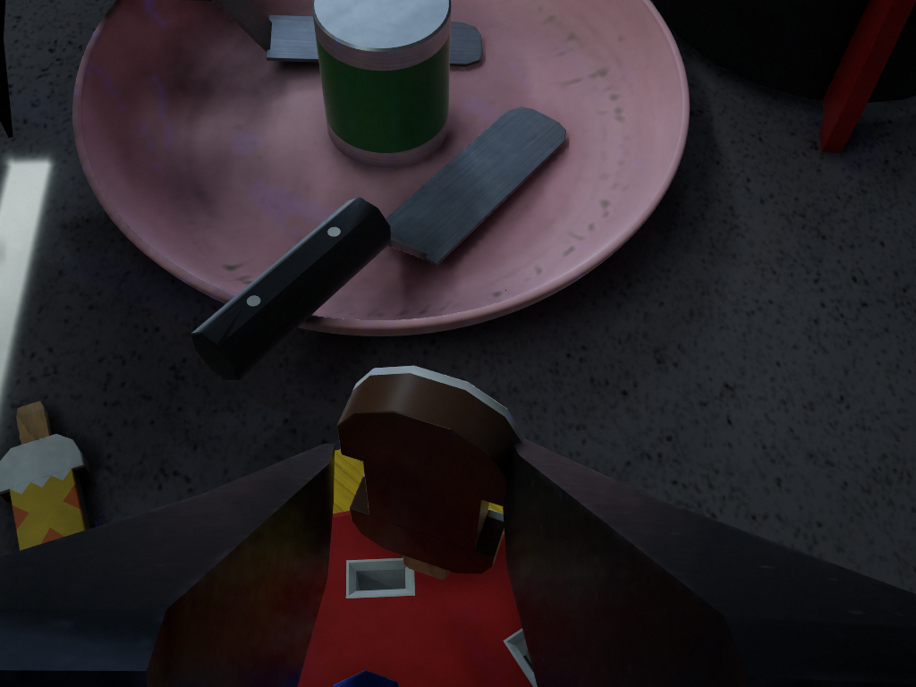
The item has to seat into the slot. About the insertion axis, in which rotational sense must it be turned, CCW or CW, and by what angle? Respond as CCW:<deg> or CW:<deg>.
CCW:21
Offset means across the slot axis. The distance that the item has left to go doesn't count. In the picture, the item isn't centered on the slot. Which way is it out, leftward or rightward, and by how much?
Rightward, 9 mm
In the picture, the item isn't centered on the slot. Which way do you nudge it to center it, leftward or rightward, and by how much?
Leftward, 9 mm
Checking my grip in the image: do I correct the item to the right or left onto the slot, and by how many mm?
Left, 9 mm
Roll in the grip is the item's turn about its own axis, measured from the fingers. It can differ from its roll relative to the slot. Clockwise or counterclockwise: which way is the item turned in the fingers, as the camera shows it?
clockwise
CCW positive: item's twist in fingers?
-19°
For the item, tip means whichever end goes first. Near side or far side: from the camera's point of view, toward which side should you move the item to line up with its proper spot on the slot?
Far side
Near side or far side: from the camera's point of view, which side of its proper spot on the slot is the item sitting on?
Near side
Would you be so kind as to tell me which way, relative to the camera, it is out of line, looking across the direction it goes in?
Toward the camera
